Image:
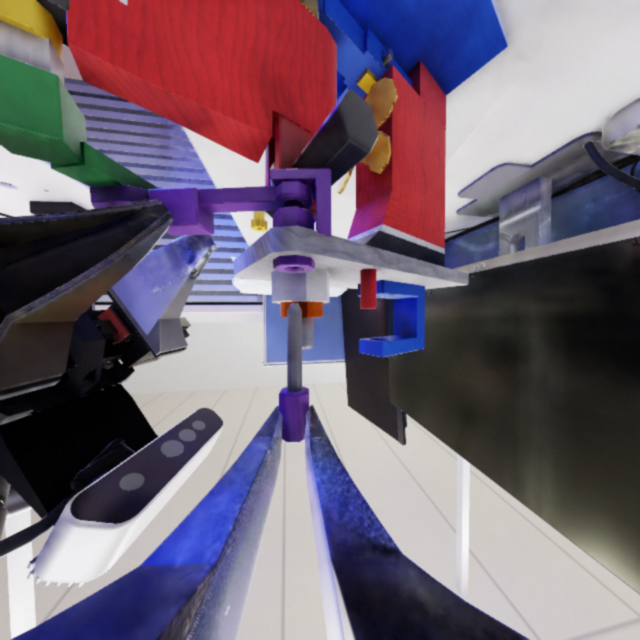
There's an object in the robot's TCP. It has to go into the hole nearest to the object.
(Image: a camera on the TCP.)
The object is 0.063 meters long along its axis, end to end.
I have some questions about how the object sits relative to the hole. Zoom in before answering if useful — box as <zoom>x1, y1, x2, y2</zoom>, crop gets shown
<zoom>220, 220, 350, 350</zoom>
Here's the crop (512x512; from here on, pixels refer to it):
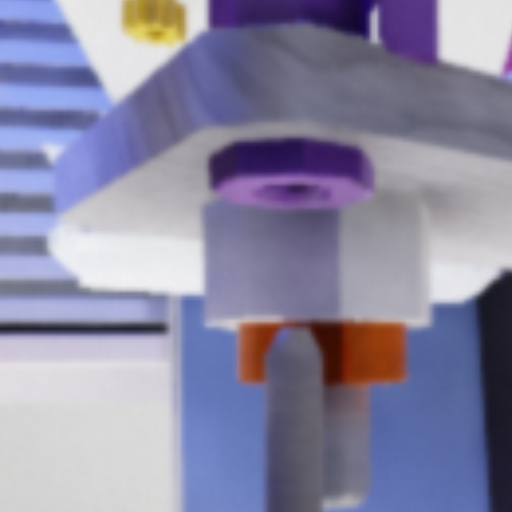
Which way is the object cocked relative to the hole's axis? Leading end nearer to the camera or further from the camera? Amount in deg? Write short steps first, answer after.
If it were straight, the object would be seen about 87° from end-on
It's seen about 86° from end-on
Its tail end leans 87 - 86 = 1° nearer to the camera, so its leading end points further from the camera
=> further, 1 degree
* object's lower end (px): [293, 329]
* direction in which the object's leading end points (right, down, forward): [0.00, -1.00, 0.00]
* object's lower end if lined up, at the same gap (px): [294, 328]
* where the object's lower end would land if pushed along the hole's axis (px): [292, 197]
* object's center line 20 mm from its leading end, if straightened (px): [295, 492]
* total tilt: 2 degrees
